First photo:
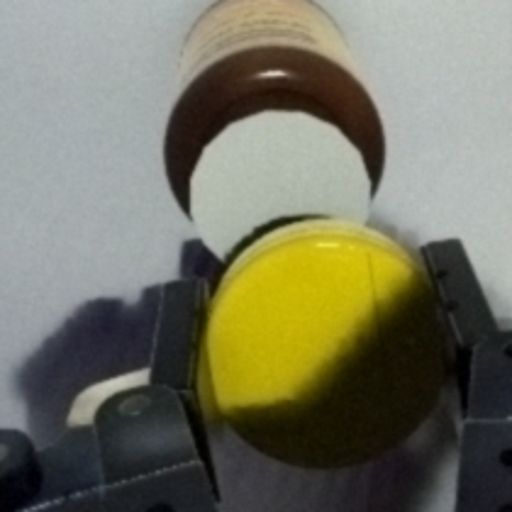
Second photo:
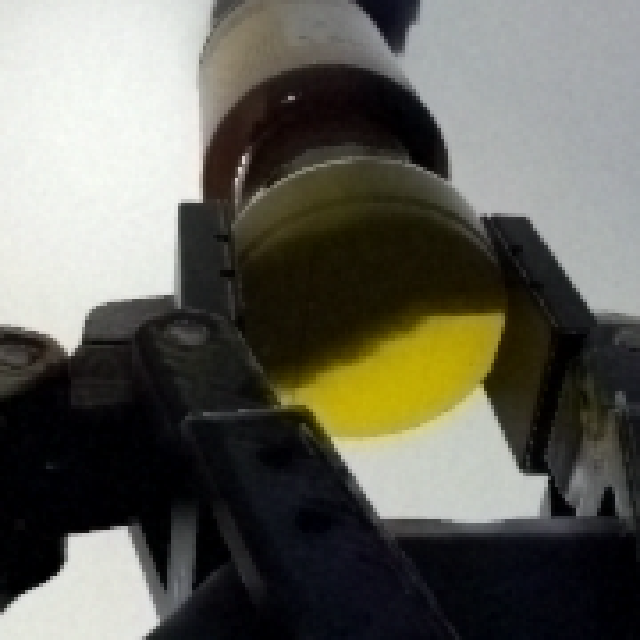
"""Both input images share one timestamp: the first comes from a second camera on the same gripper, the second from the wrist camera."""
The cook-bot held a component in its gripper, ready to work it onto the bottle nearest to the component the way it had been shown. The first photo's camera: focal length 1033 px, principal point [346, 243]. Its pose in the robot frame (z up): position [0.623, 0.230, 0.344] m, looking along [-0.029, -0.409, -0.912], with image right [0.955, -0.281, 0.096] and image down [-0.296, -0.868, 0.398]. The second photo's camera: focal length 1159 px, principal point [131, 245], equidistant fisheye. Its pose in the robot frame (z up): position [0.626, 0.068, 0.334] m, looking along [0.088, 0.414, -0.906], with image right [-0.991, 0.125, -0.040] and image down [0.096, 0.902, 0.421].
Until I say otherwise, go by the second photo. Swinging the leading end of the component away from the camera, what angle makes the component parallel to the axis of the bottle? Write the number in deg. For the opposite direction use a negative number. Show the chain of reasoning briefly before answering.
If it were straight, the component would be seen about 28° from end-on
It's seen about 39° from end-on
Its rear end leans 39 - 28 = 11° further from the camera, so its leading end points nearer to the camera
=> 11
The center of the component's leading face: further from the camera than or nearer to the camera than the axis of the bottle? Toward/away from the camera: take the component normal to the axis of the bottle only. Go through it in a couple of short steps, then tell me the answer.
The second photo: leading end at [354, 274], bottle at [344, 242]
The first photo: leading end at [324, 331], bottle at [280, 198]
Let g be the gap along the axis, d the offset away from the second photo's camera, and s the offset to the right in the second photo
s ≈ 0.1 mm
In the second photo it looks 4.8 mm out along the axis: 0.44 g + 0.9 d = 4.8
In the first photo it looks 23.7 mm out along the axis: 0.36 g - 0.85 d + 0.39 s = 23.7
Solving: g = 36.4 mm, d = -12.4 mm
=> nearer
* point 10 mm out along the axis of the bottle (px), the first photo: [282, 217]
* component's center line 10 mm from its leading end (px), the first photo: [326, 348]
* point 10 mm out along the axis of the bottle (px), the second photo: [351, 267]
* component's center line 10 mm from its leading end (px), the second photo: [363, 319]
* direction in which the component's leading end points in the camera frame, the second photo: [0.03, -0.60, 0.80]
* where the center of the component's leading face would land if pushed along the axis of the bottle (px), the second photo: [325, 180]
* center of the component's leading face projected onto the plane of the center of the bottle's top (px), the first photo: [310, 247]
